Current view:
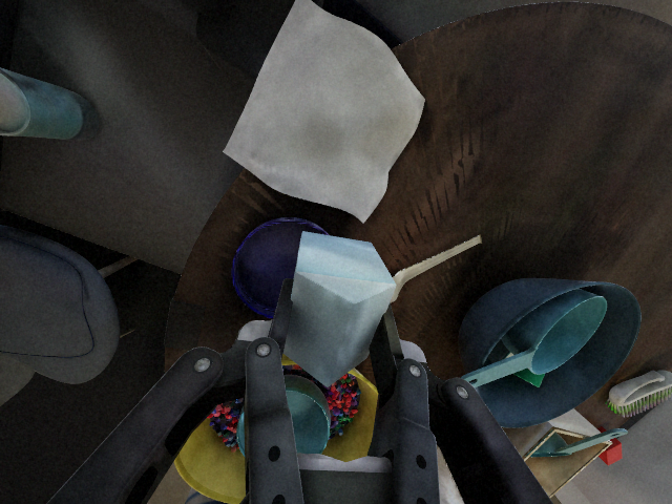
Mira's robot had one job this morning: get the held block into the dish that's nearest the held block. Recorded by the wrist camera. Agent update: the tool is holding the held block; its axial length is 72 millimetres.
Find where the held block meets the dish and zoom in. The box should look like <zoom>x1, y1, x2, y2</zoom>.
<zoom>150, 140, 450, 440</zoom>
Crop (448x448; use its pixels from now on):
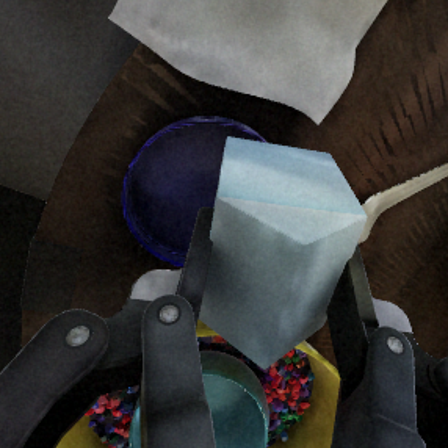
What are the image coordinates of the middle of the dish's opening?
(208, 201)
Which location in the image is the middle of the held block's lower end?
(268, 192)
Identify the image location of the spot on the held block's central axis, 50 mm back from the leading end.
(279, 264)
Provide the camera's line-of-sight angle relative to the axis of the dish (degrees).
26°
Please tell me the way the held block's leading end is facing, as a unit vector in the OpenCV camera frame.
[-0.10, -0.43, 0.90]
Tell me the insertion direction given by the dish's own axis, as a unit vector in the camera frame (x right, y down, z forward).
[-0.17, -0.35, 0.92]
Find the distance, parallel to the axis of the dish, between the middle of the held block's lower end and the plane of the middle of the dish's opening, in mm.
30 mm
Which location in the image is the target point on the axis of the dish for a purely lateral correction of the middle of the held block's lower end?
(207, 228)
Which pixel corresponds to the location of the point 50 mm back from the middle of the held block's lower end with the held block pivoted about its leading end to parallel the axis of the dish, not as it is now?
(289, 253)
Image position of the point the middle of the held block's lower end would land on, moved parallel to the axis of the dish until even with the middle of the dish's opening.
(260, 170)
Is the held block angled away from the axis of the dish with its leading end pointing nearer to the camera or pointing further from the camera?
Nearer
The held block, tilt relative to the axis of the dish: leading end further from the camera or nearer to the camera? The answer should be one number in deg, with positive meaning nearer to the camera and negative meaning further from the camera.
4
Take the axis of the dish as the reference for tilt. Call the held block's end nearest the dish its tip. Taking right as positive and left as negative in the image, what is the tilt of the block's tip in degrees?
4°
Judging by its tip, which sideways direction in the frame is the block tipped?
Right
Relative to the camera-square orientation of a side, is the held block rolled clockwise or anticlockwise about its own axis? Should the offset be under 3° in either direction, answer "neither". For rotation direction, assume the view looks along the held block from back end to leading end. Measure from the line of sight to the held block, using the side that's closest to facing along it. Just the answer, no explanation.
Clockwise
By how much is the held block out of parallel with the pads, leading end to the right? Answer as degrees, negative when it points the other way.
-2
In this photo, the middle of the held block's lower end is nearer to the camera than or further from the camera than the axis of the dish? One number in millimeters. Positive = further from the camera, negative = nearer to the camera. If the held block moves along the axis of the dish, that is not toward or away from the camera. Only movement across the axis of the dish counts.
-14
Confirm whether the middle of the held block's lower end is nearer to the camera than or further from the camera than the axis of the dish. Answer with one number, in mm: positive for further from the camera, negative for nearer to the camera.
-14
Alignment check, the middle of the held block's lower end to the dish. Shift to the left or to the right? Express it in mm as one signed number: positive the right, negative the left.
-31
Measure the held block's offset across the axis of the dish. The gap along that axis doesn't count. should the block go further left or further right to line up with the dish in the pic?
further left
